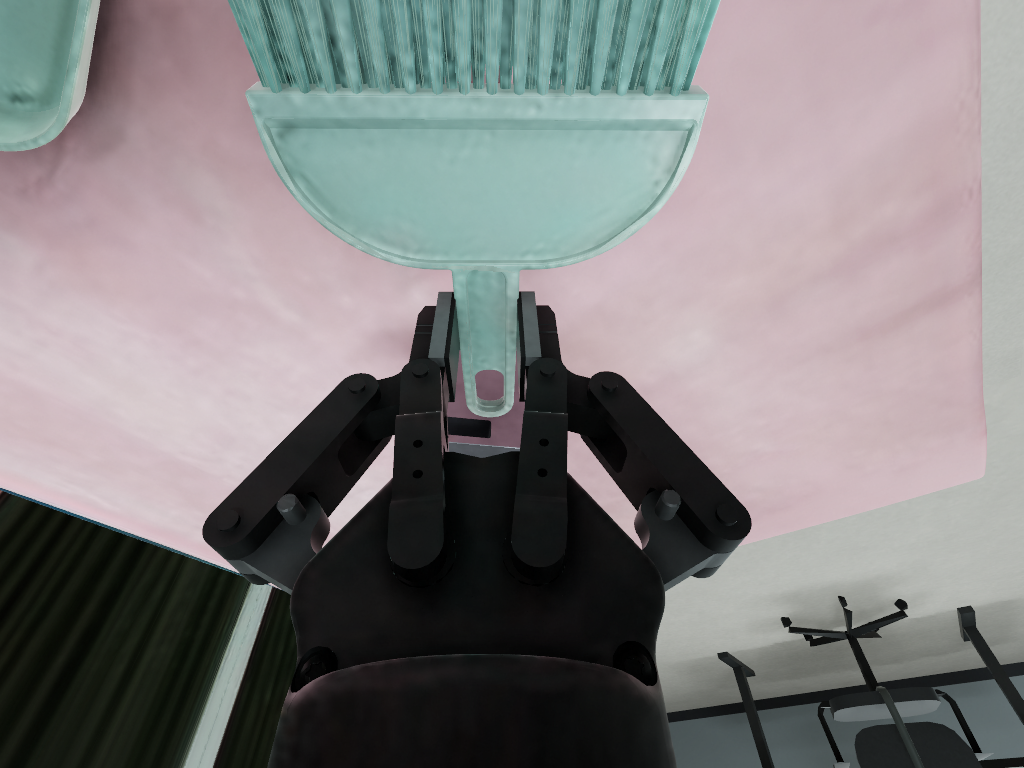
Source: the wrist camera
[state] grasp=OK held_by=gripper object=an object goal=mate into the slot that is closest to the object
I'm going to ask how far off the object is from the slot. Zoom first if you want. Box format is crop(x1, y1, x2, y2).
crop(340, 300, 580, 540)
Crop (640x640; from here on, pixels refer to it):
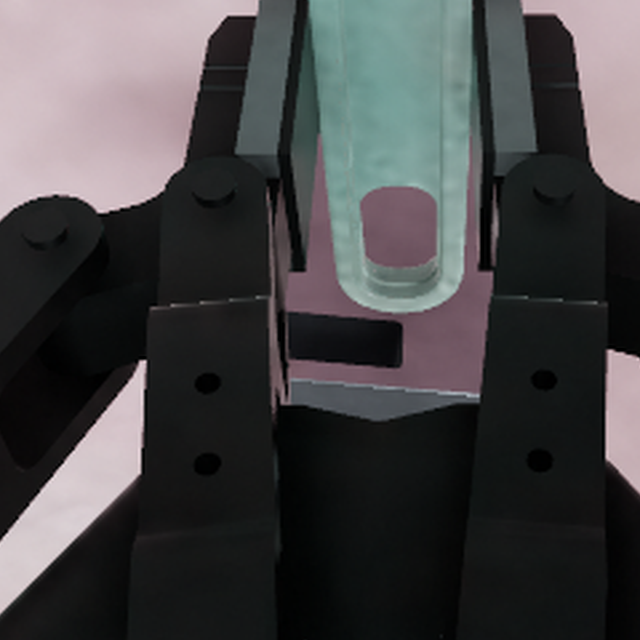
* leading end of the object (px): [401, 298]
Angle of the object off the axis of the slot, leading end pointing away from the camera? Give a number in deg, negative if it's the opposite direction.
1
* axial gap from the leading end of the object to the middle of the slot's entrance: 27 mm
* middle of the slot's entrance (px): [337, 339]
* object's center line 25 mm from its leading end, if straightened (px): [421, 197]
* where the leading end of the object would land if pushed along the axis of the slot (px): [382, 391]
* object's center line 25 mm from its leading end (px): [398, 197]
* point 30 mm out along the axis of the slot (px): [353, 234]
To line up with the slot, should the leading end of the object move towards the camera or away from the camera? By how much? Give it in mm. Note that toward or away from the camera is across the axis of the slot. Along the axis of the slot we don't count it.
11 mm away
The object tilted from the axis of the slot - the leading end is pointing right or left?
right
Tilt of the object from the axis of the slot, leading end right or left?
right
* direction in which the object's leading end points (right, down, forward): [-0.01, 0.69, 0.72]
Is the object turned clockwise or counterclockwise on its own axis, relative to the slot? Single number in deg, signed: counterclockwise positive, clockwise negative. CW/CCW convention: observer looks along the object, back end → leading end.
0
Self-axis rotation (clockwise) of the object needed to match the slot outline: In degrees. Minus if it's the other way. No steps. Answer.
0
